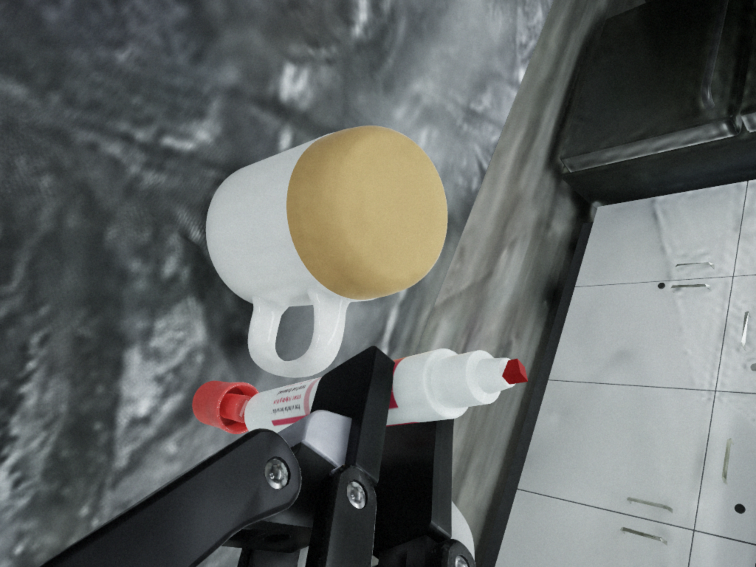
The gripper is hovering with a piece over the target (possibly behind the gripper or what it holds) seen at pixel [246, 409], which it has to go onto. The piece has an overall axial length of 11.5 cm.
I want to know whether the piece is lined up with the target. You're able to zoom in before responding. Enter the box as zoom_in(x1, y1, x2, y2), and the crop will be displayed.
zoom_in(200, 350, 320, 470)
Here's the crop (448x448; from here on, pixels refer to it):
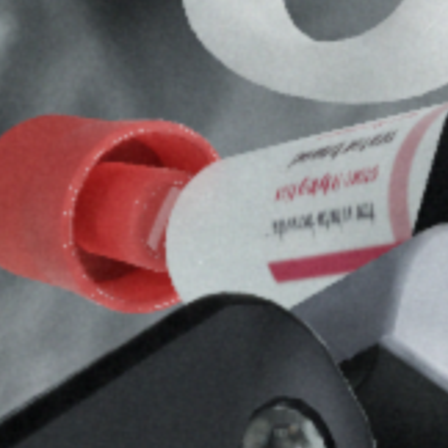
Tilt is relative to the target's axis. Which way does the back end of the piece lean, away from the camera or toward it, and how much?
Toward the camera, 5.1 degrees.
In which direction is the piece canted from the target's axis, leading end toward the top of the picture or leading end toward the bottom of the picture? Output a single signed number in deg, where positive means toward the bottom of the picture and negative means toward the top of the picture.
10.2
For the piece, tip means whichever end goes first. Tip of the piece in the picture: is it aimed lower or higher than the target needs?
lower
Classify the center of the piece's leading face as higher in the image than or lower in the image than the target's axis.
Lower
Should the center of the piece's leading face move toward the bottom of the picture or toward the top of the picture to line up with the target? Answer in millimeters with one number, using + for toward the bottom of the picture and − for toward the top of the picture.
-0.8
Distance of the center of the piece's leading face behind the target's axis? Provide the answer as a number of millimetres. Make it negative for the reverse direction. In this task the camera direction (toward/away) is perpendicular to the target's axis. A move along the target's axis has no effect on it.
5.5
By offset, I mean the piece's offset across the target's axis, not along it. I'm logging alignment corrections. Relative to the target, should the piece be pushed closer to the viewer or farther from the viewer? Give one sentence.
It should be pushed closer to the viewer.
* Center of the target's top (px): (175, 221)
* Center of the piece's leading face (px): (243, 244)
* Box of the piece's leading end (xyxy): [162, 156, 320, 335]
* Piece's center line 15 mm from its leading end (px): (322, 230)
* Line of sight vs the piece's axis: 28.5°
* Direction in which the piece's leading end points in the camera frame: [-0.63, 0.25, 0.74]
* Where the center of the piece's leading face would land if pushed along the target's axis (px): (221, 239)
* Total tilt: 11.4°
